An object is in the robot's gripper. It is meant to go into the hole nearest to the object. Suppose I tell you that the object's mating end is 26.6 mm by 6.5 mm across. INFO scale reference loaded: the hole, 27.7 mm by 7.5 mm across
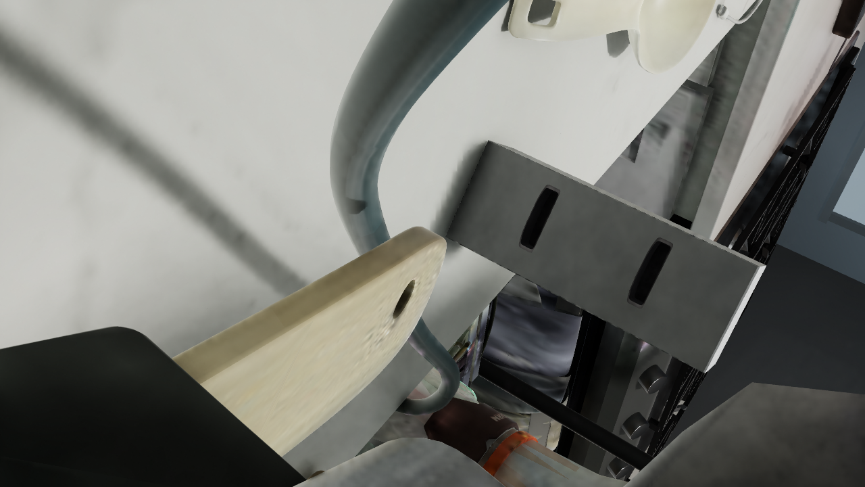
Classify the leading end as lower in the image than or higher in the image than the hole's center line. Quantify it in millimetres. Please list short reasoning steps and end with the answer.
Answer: Leading end at (420, 282), hole at (648, 272)
Gap along the axis ≈ 223.4 mm
Pushed straight in, it lands at (650, 266)
Its miss has a component of 6.4 px toward the top of the picture
Scale that way ≈ 2.4 px/mm
Offset = 6.4 / 2.4 = 2.7 mm
Answer: higher, 2.7 mm
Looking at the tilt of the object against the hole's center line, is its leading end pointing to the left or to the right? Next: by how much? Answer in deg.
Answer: left, 3°
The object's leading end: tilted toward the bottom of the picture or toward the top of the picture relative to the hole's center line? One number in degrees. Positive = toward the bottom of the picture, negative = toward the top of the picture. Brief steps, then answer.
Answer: Leading end at (420, 282)
50 mm back along its center line: (286, 373)
If it were straight, that would be at (262, 293)
The difference has a component of 79.4 px toward the bottom of the picture
At about 7.41 px/mm, that's 79.4 / 7.41 = 10.7 mm
Its back end leans asin(10.7 / 50) = 12° that way, so its leading end points toward the top of the picture
Answer: -12
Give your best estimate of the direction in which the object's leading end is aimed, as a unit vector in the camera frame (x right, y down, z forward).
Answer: [0.35, -0.20, 0.91]
